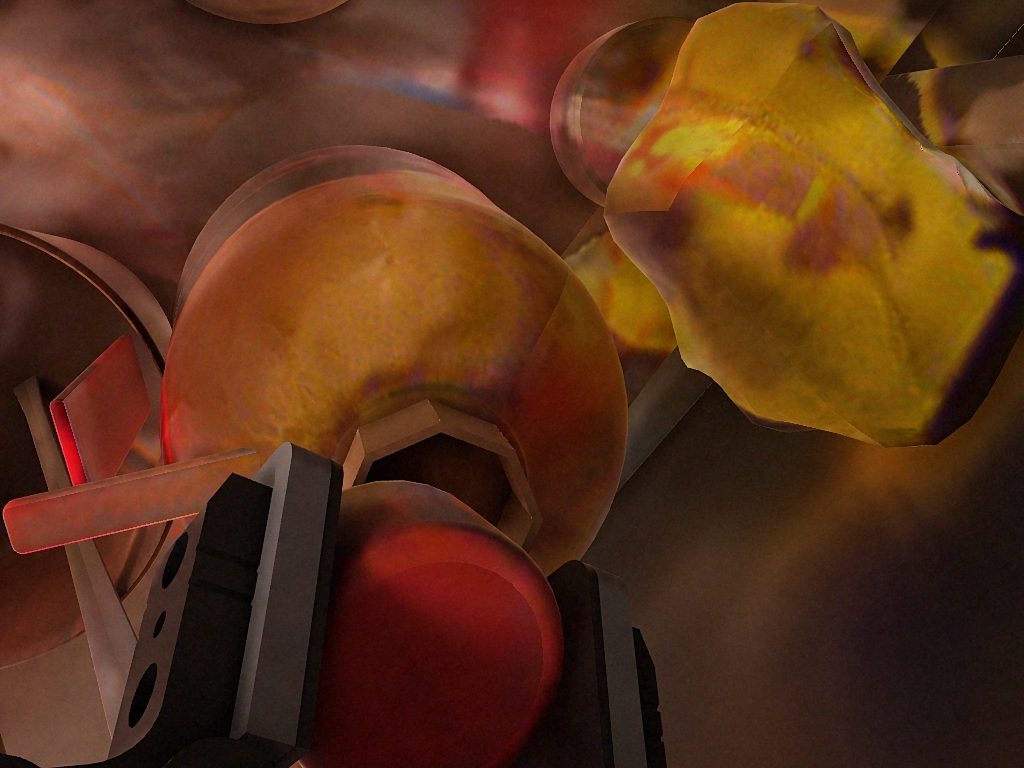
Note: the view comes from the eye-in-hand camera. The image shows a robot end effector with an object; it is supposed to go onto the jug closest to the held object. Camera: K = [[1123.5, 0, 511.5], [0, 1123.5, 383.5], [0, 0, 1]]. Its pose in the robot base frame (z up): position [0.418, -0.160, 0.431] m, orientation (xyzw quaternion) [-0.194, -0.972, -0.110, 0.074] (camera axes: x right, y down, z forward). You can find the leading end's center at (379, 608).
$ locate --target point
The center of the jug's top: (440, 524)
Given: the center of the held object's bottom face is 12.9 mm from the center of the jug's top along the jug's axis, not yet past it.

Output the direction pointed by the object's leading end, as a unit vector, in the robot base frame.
[0.20, -0.09, -0.98]
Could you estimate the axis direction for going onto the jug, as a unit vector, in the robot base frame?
[0.00, 0.00, -1.00]
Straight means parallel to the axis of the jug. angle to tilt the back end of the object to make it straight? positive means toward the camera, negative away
+4°
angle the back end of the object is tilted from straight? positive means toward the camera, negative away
-4°
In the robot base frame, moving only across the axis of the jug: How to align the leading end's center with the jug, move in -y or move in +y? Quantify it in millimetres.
-y, 2.7 mm
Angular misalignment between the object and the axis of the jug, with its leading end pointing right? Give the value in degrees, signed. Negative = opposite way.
-12
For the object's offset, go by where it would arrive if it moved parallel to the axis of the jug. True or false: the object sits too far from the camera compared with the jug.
True
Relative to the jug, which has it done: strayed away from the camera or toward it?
away
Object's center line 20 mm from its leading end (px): (429, 670)
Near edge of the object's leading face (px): (343, 486)
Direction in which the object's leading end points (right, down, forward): [-0.40, -0.19, 0.90]
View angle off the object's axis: 28°
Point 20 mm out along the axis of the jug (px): (460, 572)
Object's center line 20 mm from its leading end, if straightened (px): (392, 673)
